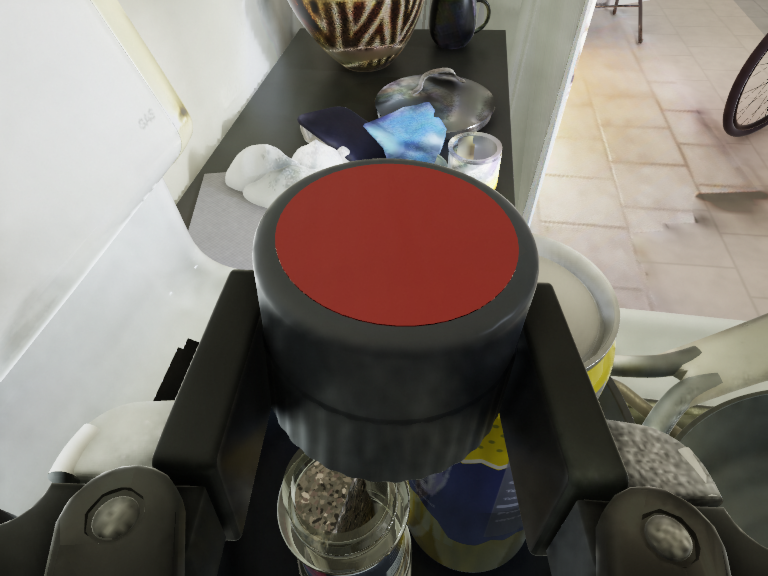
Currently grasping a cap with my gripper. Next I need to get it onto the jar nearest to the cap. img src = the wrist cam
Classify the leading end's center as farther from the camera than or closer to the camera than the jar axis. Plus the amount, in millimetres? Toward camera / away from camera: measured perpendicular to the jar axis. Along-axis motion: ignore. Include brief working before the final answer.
Leading end at (385, 368), jar at (339, 481)
Gap along the axis ≈ 64.0 mm
Pushed straight on, it lands at (393, 498)
Its miss has a component of 26.2 px closer to the camera
Scale that way ≈ 3.49 px/mm
Offset = 26.2 / 3.49 = 7.5 mm
Answer: Closer, 7.5 mm
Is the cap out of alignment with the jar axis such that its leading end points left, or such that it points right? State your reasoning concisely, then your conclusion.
Leading end at (385, 368)
30 mm back along its center line: (395, 252)
If it were straight, that would be at (379, 251)
The difference has a component of 15.7 px right
At about 6.78 px/mm, that's 15.7 / 6.78 = 2.3 mm
Its upper end leans asin(2.3 / 30) = 4° that way, so its leading end points left
Answer: Left
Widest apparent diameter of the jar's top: 119 px
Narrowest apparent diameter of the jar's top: 109 px
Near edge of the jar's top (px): (346, 542)
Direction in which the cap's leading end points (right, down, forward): [-0.05, 0.68, 0.73]
